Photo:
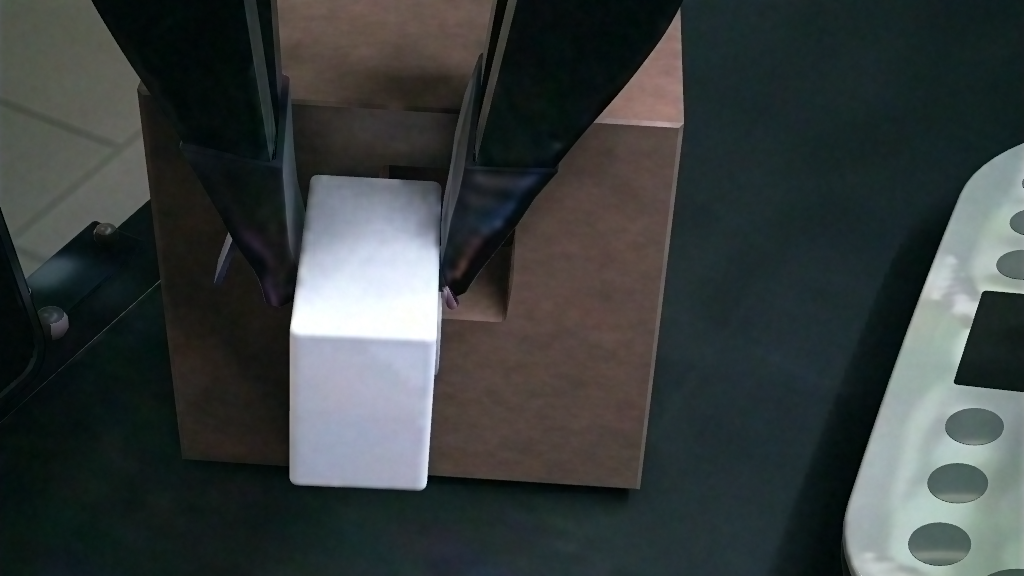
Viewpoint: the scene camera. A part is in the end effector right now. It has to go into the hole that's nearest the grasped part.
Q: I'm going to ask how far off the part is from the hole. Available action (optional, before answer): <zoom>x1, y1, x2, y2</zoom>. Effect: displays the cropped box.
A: <zoom>160, 0, 650, 490</zoom>
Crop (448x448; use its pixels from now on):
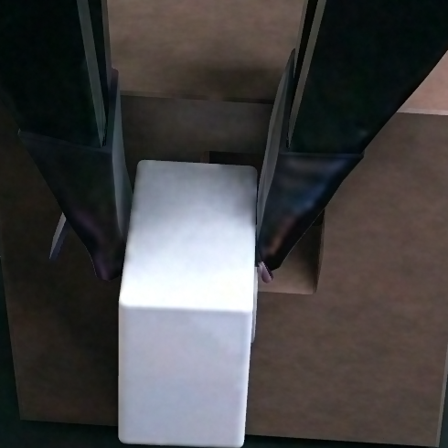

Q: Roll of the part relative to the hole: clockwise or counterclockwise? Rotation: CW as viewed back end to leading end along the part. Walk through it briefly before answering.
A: Across its leading end, its midline runs from [136, 228] to [253, 235]
Matched to the hole, that would run from [136, 230] to [253, 233]
So it's rolled about 2° clockwise
So: Clockwise

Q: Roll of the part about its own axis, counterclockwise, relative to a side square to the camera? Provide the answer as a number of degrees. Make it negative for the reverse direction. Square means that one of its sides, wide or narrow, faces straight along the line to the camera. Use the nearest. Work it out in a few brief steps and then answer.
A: Across its leading end, its midline runs from [136, 228] to [253, 235]
Square to the camera, that would run from [136, 227] to [253, 236]
So it's rolled about 2° counterclockwise
So: 2

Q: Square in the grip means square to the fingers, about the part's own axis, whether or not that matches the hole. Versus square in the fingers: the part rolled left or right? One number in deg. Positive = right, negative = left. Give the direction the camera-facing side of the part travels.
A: -1

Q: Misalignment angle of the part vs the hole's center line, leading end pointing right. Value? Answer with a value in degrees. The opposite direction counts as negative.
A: -4

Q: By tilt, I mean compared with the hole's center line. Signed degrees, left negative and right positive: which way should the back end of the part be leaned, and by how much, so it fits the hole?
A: -4°

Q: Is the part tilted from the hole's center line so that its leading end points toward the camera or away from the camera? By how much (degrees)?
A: Away, 3°

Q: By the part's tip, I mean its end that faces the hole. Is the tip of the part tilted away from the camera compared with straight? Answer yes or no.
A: yes
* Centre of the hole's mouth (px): [260, 225]
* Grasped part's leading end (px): [195, 232]
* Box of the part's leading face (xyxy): [136, 156, 257, 302]
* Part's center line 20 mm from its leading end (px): [188, 308]
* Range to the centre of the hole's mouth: 27.2 cm
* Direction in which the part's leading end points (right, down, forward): [-0.01, -0.61, 0.79]
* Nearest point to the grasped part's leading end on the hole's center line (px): [258, 244]
